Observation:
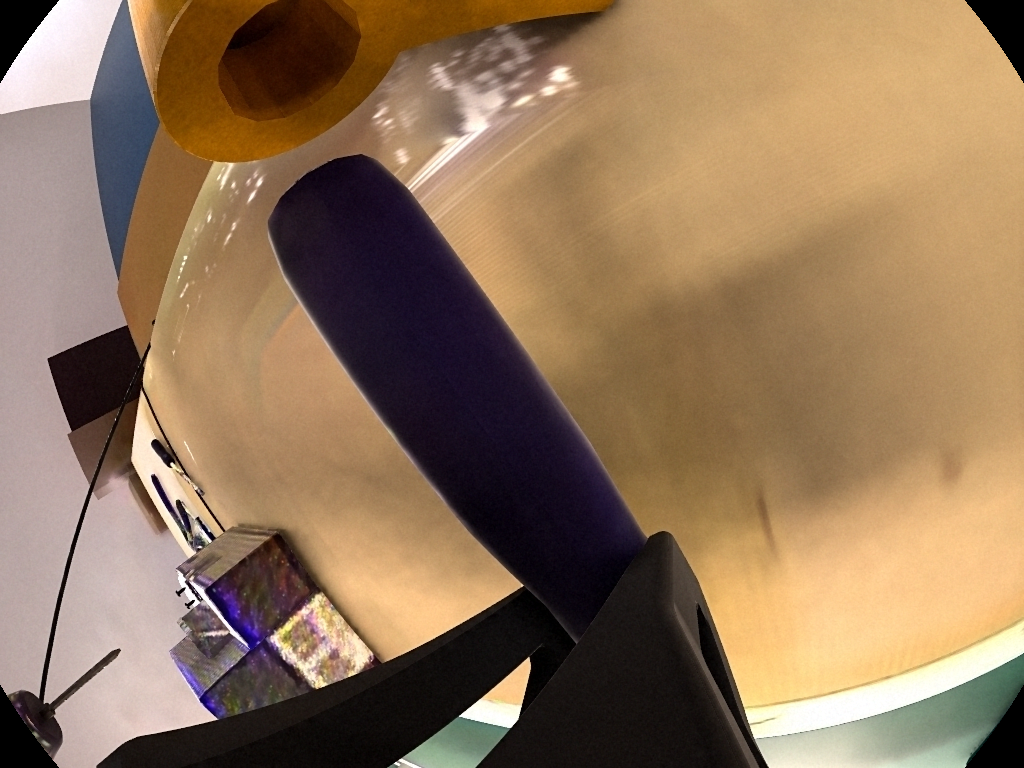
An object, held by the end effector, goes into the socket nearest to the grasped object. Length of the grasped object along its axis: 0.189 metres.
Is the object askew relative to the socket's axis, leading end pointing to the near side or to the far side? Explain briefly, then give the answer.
If it were straight, the object would be seen about 56° from end-on
It's seen about 61° from end-on
Its rear end leans 61 - 56 = 5° to the far side, so its leading end points to the near side
Answer: near side

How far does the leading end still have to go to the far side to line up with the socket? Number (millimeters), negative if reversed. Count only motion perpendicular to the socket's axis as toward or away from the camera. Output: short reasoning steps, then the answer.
Leading end at (317, 190), socket at (291, 60)
Gap along the axis ≈ 19.3 mm
Pushed straight in, it lands at (271, 120)
Its miss has a component of 36.8 px to the far side
Scale that way ≈ 4.03 px/mm
Offset = 36.8 / 4.03 = 9.1 mm
Answer: -9.1
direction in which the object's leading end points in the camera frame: [-0.57, -0.80, -0.15]
